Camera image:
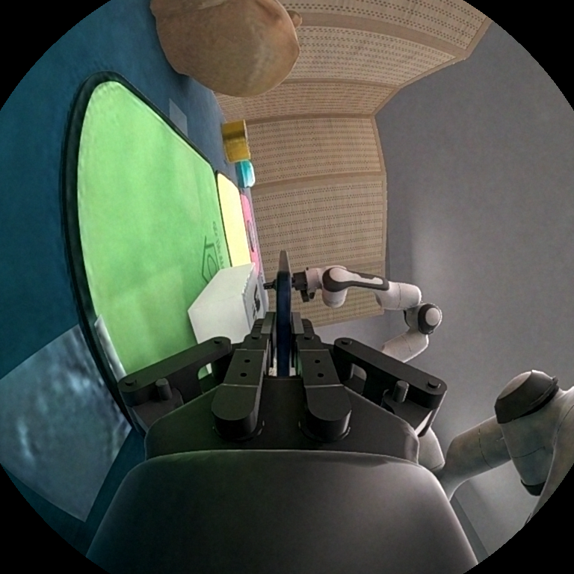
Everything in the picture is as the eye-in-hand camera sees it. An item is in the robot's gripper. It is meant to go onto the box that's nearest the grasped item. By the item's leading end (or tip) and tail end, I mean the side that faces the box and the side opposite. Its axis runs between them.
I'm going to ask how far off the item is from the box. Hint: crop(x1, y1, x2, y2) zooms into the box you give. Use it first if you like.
crop(140, 170, 360, 390)
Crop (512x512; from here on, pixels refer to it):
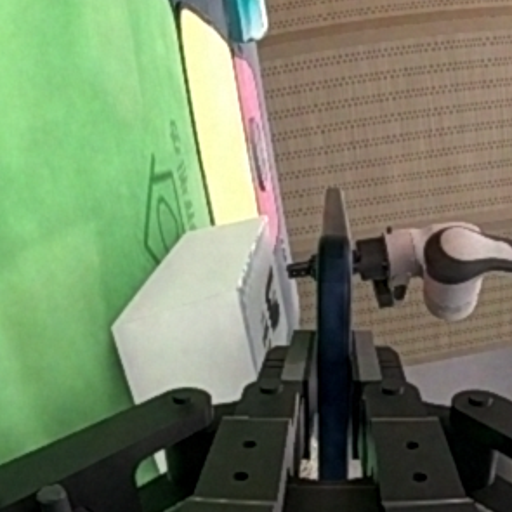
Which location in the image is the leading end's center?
(322, 304)
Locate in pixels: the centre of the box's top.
(270, 312)
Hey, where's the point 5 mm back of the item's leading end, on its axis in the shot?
(334, 304)
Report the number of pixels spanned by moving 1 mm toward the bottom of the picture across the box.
2.3
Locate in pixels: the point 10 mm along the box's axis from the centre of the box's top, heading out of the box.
(293, 308)
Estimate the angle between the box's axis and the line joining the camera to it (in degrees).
83°
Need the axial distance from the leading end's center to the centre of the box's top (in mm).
22 mm
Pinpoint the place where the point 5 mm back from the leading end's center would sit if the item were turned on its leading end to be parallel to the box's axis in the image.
(334, 302)
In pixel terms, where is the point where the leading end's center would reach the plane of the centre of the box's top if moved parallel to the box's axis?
(269, 312)
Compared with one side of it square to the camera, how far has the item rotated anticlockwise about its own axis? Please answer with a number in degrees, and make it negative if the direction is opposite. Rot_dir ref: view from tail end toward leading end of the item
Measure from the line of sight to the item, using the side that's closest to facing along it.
+18
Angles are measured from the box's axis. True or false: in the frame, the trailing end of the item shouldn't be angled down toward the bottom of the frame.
True
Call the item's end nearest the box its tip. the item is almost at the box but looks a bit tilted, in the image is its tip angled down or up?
its tip is angled up.
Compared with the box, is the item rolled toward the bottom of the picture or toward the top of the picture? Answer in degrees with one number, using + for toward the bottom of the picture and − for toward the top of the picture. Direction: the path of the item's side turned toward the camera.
-2
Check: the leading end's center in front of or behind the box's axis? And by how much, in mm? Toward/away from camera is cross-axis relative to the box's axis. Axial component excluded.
Unclear from this view: somewhere between 25 mm in front and 1 mm behind. I'd look again from closer, or from another side.
